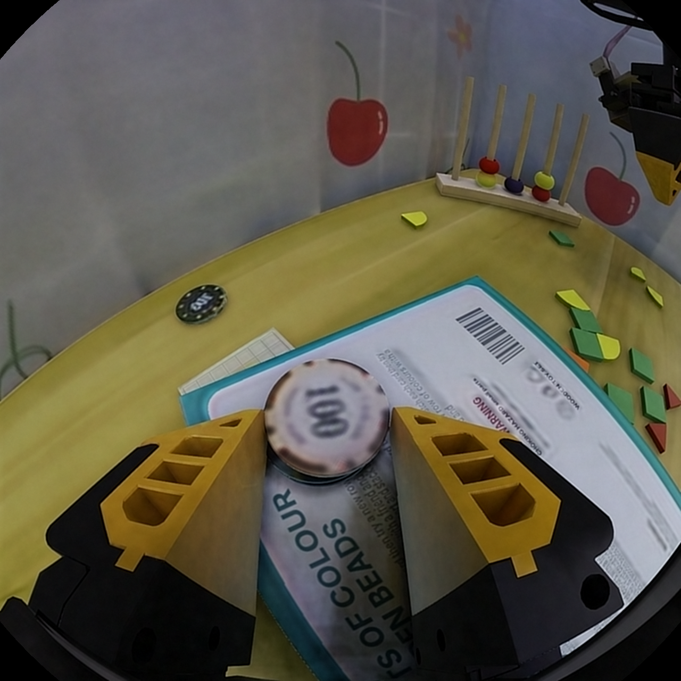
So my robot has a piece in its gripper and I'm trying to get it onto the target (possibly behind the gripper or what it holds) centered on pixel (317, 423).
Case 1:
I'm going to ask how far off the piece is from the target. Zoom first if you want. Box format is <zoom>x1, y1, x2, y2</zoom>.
<zoom>230, 310, 460, 540</zoom>
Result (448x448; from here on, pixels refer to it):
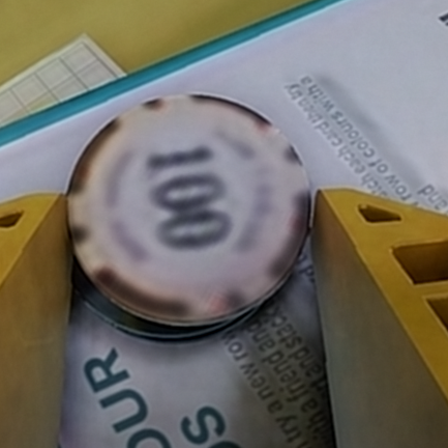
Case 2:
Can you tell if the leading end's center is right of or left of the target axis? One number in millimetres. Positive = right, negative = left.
3.5
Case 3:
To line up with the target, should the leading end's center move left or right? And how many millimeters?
Left, 3.5 mm
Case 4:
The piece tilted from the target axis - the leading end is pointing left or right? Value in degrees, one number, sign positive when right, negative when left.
1.1
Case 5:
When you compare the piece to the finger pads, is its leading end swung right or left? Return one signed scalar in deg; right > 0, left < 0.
0.9
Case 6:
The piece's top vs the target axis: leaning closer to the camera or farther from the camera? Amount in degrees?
Closer, 6.7 degrees
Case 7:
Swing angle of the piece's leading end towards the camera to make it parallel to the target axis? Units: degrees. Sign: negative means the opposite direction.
6.7
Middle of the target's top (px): (169, 221)
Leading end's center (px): (188, 206)
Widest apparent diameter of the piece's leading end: 239 px
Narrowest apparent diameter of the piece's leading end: 222 px
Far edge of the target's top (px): (158, 126)
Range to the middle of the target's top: 10.3 cm
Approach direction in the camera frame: [0.01, 0.66, 0.75]
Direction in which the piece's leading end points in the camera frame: [0.01, 0.56, 0.83]
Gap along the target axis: 5.0 mm
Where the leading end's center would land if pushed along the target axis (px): (189, 219)
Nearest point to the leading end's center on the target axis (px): (167, 208)
